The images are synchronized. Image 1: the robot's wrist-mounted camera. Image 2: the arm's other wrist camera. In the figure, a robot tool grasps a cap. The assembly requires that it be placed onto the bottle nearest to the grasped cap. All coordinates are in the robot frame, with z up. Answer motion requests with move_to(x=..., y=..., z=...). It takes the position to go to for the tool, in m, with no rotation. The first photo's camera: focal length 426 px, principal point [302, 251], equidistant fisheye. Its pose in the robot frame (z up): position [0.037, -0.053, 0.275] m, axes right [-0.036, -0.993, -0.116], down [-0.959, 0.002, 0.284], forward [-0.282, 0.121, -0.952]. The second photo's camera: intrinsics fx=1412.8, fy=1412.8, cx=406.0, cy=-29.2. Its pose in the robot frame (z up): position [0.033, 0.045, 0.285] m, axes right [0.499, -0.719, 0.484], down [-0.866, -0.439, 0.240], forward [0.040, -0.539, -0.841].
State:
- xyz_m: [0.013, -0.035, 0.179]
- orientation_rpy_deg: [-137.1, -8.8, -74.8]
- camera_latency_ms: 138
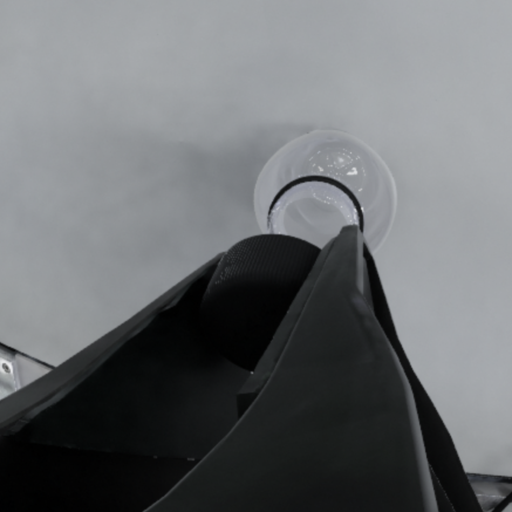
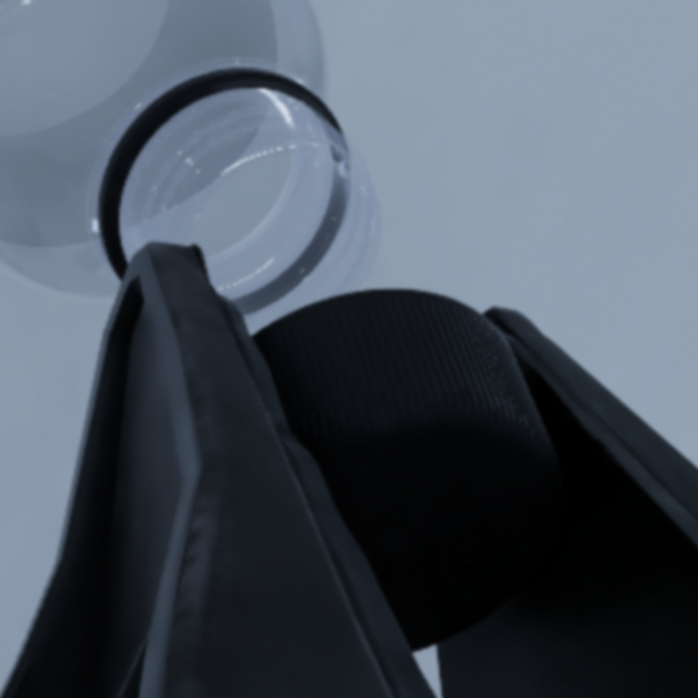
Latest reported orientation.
[-137.1, -8.8, -74.8]

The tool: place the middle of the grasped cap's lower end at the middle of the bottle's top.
move_to(x=0.018, y=-0.039, z=0.149)

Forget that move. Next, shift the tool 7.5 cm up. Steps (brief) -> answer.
Now at [0.013, -0.035, 0.179]
Move by [0.000, 0.000, 0.075]
x: 0.013 + 0.000 = 0.013
y: -0.035 + 0.000 = -0.035
z: 0.179 + 0.075 = 0.254
Final answer: move_to(x=0.013, y=-0.035, z=0.254)
